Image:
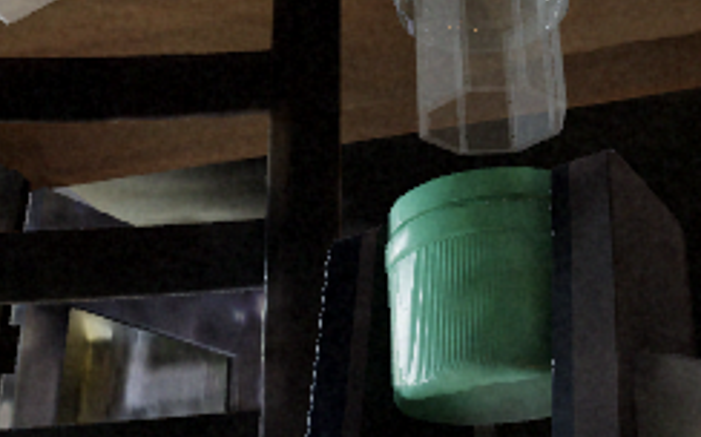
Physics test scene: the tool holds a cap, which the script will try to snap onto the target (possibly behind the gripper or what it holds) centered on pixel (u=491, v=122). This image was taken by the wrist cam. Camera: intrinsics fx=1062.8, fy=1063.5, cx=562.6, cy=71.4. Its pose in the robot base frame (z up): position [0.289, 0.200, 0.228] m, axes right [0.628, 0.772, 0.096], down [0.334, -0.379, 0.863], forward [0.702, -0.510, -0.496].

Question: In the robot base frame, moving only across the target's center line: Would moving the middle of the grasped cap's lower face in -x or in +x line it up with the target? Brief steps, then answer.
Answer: Move right ≈ 0.6 mm, along [0.65, 0.76, 0.00]
Move away from the camera ≈ 4.8 mm, along [0.76, -0.65, 0.00]
x: 0.6 × 0.65 + 4.8 × 0.76 = 4.0 mm
Final answer: +x

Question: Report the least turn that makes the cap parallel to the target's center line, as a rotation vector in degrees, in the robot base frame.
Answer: [0, 0, 0]

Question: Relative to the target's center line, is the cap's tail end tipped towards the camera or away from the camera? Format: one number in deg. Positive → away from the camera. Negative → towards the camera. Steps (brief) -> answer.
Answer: If it were straight, the cap would be seen about 67° from end-on
It's seen about 67° from end-on
Its tail end leans 67 - 67 = 0°
Final answer: 0

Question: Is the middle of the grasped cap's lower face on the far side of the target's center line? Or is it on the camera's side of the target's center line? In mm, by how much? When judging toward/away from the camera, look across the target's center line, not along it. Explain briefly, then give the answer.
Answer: Leading end at (493, 210), target at (491, 122)
Gap along the axis ≈ 14.5 mm
Pushed straight on, it lands at (486, 105)
Its miss has a component of 17.3 px towards the camera
Scale that way ≈ 3.61 px/mm
Offset = 17.3 / 3.61 = 4.8 mm
Final answer: 4.8 mm to the camera's side

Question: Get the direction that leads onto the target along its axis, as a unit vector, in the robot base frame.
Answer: [0.00, 0.00, -1.00]

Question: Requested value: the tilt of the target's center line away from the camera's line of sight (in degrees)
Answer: 63

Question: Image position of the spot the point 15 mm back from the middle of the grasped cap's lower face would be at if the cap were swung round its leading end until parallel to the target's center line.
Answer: (501, 332)
